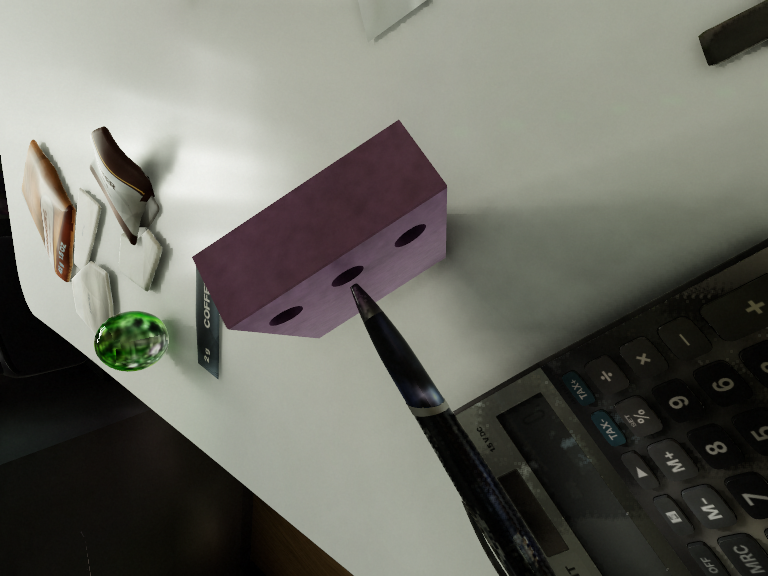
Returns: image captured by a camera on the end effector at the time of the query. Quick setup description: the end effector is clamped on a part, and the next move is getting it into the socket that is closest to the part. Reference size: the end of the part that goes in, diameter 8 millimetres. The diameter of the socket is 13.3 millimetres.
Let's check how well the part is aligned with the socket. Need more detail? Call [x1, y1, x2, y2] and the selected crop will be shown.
[310, 260, 420, 370]
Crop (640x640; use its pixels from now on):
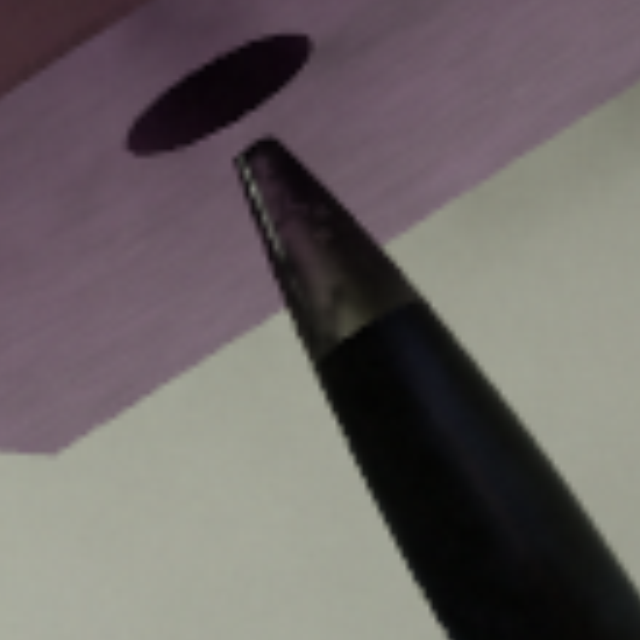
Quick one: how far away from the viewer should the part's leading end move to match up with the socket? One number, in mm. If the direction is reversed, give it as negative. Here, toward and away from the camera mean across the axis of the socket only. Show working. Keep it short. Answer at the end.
Leading end at (255, 150), socket at (219, 95)
Gap along the axis ≈ 2.9 mm
Pushed straight in, it lands at (233, 113)
Its miss has a component of 22.3 px away from the viewer
Scale that way ≈ 4.71 px/mm
Offset = 22.3 / 4.71 = 4.7 mm
Answer: -4.7
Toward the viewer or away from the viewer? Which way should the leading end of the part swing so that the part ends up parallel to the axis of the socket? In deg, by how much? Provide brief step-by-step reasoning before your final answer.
If it were straight, the part would be seen about 74° from end-on
It's seen about 73° from end-on
Its back end leans 74 - 73 = 1° toward the viewer, so its leading end points away from the viewer
Answer: toward, 1°
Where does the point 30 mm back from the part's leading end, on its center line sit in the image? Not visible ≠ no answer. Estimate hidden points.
(502, 550)
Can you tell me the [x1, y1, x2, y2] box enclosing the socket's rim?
[125, 32, 311, 155]
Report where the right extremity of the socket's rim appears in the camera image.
(311, 40)
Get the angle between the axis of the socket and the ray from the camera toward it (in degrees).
72°
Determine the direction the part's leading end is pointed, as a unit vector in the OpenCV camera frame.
[-0.52, -0.82, 0.25]
